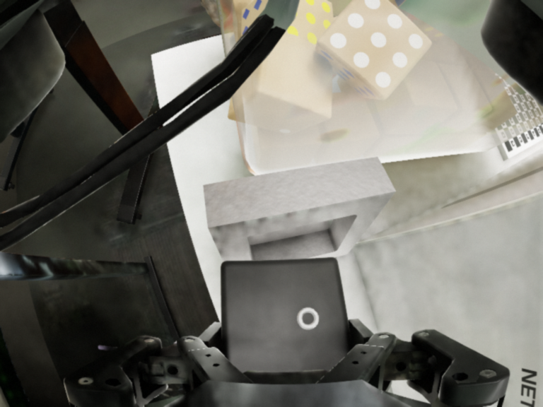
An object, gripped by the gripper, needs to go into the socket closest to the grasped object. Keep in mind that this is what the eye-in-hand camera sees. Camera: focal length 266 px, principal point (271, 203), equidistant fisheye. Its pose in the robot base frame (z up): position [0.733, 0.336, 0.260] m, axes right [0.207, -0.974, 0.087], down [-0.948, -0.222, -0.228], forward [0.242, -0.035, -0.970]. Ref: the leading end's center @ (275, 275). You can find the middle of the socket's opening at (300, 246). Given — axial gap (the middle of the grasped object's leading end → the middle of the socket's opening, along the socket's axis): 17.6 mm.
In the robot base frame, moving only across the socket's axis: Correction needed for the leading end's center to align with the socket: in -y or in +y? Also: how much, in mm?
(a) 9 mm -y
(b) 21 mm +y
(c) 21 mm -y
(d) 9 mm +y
c
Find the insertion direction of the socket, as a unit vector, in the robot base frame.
[0.87, 0.39, -0.30]
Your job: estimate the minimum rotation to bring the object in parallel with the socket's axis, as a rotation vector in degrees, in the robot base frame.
[3, -2, 7]
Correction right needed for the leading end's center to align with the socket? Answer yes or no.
Yes
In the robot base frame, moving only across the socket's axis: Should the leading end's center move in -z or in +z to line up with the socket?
+z
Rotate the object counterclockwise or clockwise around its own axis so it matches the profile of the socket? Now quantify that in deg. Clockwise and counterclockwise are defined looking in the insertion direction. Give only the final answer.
8° counterclockwise
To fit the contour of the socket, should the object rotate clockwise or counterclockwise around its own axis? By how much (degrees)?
8° counterclockwise
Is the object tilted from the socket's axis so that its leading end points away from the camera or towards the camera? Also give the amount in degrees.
4° away
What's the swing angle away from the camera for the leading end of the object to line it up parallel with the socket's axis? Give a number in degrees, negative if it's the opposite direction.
-4
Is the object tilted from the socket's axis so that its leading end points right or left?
Right
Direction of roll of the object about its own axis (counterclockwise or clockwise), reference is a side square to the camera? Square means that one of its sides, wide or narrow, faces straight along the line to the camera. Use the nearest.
Clockwise
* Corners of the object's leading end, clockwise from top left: (221, 259), (341, 255), (311, 286), (223, 289)
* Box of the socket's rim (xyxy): [245, 212, 362, 270]
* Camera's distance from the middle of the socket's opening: 19.9 cm
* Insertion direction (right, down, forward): [-0.22, -0.85, 0.49]
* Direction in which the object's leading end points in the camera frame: [-0.09, -0.83, 0.55]
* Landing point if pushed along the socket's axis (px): (269, 253)
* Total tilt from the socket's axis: 8°
